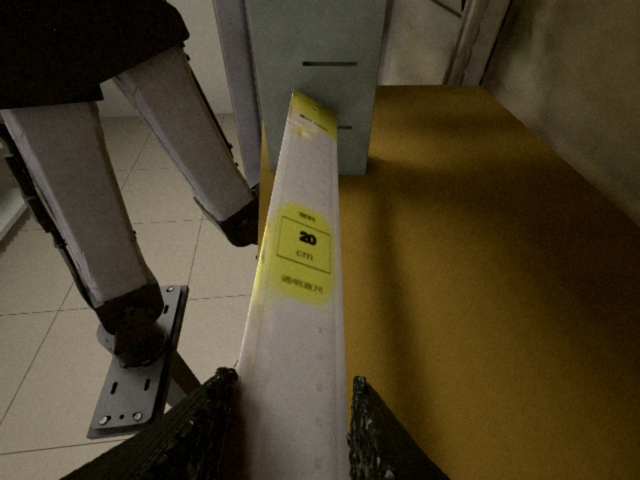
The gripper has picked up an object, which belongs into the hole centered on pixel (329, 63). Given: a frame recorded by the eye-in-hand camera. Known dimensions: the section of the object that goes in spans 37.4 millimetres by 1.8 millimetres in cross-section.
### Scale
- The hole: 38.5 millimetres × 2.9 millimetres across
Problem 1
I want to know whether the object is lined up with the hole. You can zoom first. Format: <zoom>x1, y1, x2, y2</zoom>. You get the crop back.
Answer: <zoom>210, 20, 400, 210</zoom>
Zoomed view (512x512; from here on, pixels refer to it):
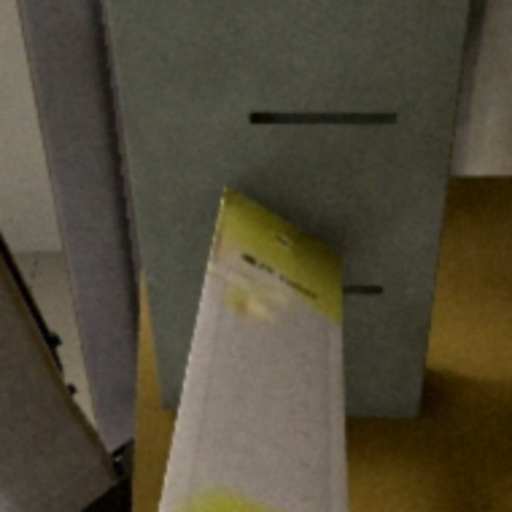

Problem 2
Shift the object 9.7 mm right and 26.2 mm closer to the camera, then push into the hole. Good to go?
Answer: Not yet. Roll the object 31° counterclockwise, as seen from its rear end. Then make that move, and push it straight in.

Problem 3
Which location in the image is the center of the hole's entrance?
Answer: (323,118)

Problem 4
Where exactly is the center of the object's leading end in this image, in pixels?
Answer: (284,222)

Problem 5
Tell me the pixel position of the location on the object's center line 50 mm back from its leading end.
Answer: (278,311)

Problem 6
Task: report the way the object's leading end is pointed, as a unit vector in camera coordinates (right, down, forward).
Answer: [0.02, -0.73, 0.68]

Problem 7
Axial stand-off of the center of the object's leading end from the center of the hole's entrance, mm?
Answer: 2.5 mm

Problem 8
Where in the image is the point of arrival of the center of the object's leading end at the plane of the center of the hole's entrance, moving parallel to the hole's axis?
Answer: (285,218)

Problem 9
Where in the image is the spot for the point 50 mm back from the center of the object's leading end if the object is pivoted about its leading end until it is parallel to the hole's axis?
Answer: (280,310)
